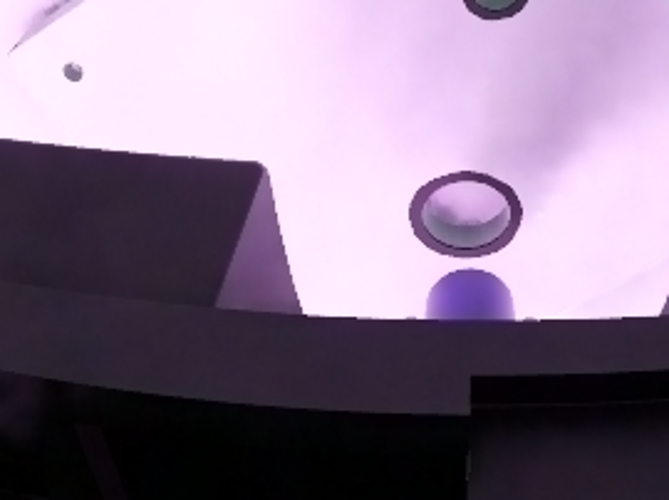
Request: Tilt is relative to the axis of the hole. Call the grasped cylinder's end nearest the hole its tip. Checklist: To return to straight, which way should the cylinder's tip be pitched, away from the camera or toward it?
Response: The tip should be pitched 20.2° toward the camera.
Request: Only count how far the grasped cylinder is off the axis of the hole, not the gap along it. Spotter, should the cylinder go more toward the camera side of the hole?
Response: Yes
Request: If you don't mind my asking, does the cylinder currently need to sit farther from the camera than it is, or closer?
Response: closer
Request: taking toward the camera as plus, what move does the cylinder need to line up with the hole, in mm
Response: +4 mm
